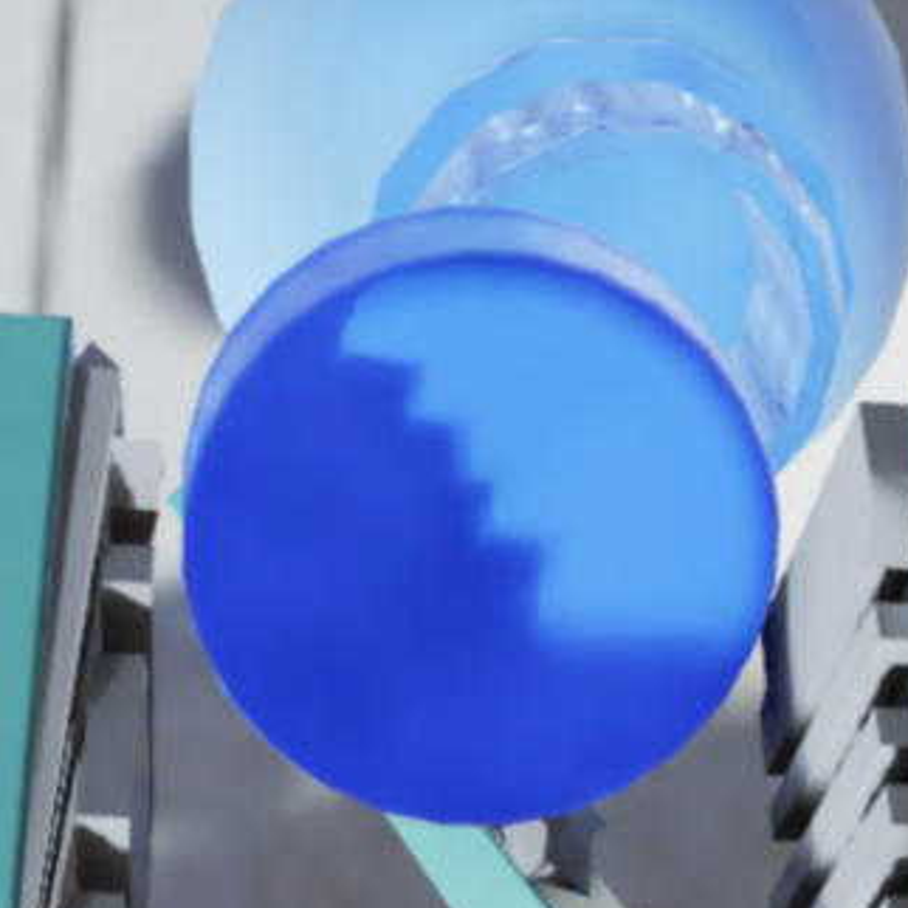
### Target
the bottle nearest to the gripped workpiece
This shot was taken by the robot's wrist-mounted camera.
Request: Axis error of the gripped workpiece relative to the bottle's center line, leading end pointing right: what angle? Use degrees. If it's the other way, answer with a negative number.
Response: -1
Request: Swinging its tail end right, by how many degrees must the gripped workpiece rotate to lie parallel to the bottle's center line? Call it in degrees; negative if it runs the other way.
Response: -1
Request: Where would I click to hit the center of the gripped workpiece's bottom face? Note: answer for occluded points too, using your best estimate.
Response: (471, 485)
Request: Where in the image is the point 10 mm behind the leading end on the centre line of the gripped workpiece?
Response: (483, 535)
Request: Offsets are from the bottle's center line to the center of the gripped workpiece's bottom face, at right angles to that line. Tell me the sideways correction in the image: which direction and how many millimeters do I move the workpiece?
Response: Right, 9.9 mm
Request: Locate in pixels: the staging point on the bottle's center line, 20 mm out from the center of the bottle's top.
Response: (669, 416)
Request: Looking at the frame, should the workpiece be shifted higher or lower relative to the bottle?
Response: Higher
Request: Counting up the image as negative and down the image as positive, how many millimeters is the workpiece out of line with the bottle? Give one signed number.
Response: +4.2 mm
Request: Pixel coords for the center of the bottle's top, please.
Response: (631, 337)
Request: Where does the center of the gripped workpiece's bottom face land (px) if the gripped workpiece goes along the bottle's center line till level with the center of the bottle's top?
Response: (460, 412)
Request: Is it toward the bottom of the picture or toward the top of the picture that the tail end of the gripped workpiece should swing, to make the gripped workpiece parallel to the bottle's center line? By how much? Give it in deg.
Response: 1 degree down
